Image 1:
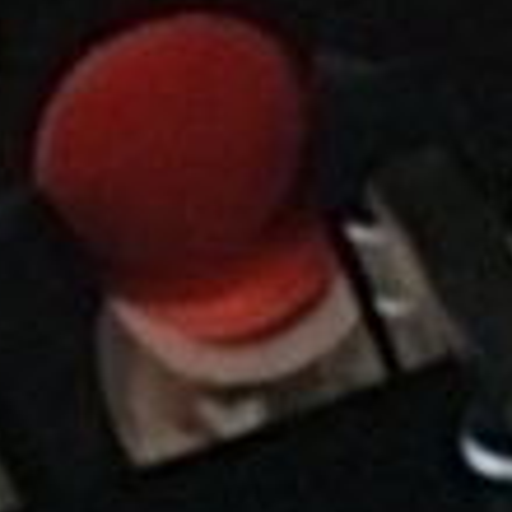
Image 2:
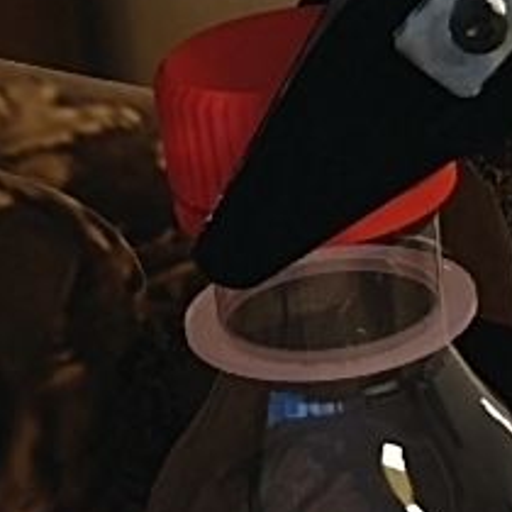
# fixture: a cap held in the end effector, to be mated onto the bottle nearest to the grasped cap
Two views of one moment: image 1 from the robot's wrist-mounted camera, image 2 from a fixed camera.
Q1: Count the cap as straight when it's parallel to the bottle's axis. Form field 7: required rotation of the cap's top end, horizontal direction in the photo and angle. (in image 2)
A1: Right, 3.4°
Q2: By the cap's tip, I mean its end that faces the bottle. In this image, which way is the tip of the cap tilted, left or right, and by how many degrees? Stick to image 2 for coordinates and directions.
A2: Right, 3.4 degrees
